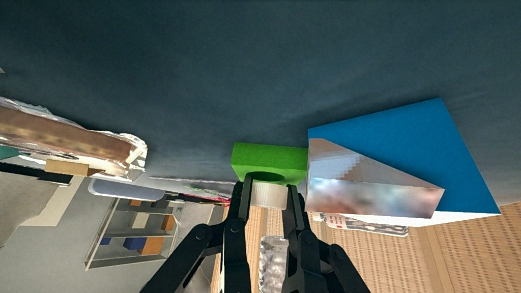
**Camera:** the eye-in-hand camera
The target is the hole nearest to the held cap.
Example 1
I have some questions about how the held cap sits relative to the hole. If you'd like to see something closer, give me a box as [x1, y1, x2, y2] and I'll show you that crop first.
[210, 150, 310, 250]
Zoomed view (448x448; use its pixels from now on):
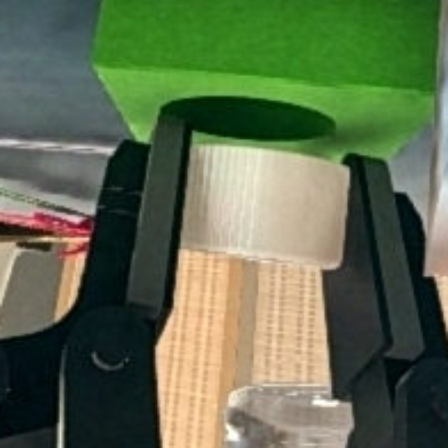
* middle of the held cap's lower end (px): [263, 159]
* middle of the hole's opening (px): [247, 121]
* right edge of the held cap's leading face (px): [349, 170]
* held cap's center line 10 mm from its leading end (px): [257, 214]
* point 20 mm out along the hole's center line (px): [238, 230]
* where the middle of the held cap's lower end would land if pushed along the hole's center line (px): [265, 126]

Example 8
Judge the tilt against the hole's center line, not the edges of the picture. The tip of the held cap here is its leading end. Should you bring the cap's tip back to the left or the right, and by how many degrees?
The left, 2°

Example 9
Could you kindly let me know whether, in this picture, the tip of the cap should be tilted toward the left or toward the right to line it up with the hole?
The tip should be tilted toward the left.

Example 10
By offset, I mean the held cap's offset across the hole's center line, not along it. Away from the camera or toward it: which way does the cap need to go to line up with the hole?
toward

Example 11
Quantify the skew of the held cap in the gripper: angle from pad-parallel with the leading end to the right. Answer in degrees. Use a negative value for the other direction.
-2

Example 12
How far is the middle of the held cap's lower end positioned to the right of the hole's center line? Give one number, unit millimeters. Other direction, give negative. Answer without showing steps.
+3.6

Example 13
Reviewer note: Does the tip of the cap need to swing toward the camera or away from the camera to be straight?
The tip needs to swing 4° away from the camera.

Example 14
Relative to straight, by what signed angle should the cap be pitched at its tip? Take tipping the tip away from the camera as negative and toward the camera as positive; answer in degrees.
-4°
